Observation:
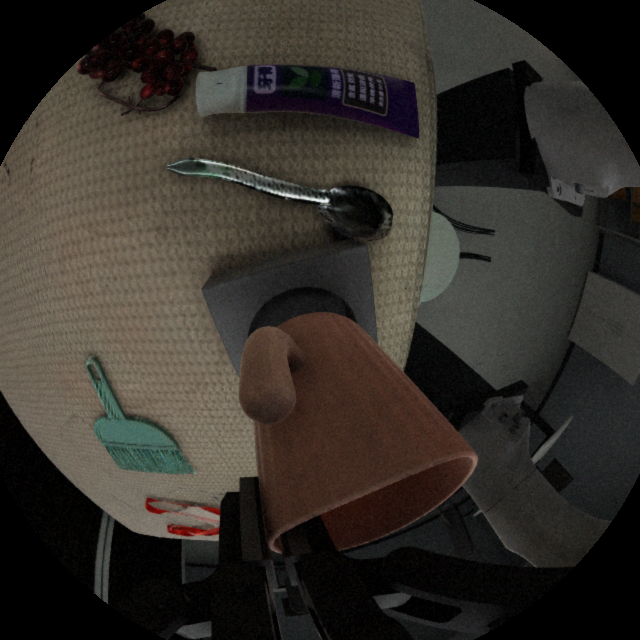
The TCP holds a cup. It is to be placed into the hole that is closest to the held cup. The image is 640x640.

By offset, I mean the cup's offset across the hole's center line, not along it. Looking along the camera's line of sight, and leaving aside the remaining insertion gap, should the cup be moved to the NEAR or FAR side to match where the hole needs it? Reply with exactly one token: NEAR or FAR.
NEAR
